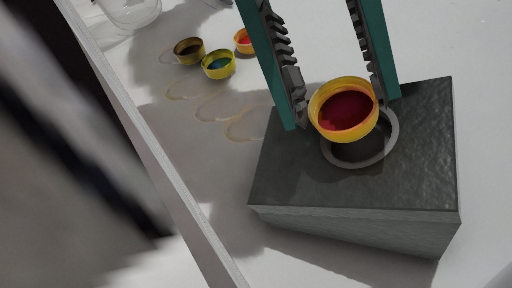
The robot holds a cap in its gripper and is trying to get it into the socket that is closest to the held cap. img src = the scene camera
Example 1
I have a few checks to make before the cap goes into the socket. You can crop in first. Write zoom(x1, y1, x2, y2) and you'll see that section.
zoom(300, 80, 410, 190)
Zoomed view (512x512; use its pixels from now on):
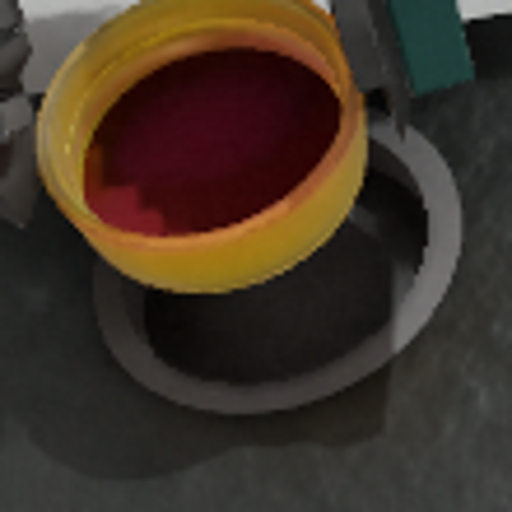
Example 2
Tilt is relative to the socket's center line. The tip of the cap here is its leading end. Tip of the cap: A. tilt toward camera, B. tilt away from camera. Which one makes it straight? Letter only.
A
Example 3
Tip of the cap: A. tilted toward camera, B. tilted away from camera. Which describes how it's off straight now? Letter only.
B
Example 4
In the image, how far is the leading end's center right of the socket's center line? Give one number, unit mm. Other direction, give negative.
-0.2
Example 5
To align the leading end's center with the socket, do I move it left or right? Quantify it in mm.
0.2 mm right
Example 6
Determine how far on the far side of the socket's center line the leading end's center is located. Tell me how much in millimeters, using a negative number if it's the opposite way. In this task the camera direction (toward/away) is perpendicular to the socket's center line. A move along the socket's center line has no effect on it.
2.2
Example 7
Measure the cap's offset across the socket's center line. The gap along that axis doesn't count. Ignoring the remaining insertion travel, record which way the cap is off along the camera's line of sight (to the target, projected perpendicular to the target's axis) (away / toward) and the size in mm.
Away, 2.2 mm
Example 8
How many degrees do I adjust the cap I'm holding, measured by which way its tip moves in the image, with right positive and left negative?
5°
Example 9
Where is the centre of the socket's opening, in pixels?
(265, 248)
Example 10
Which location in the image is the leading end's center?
(218, 174)
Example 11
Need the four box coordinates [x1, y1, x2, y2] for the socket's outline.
[120, 123, 426, 384]
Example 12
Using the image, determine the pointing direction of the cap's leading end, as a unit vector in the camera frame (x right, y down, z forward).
[0.44, 0.47, 0.76]
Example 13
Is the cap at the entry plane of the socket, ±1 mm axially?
No
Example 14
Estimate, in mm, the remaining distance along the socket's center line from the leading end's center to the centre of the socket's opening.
9.8 mm
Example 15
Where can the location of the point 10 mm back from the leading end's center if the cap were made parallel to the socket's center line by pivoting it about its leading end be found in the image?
(177, 107)
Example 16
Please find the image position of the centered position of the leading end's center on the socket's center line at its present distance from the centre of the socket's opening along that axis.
(230, 189)
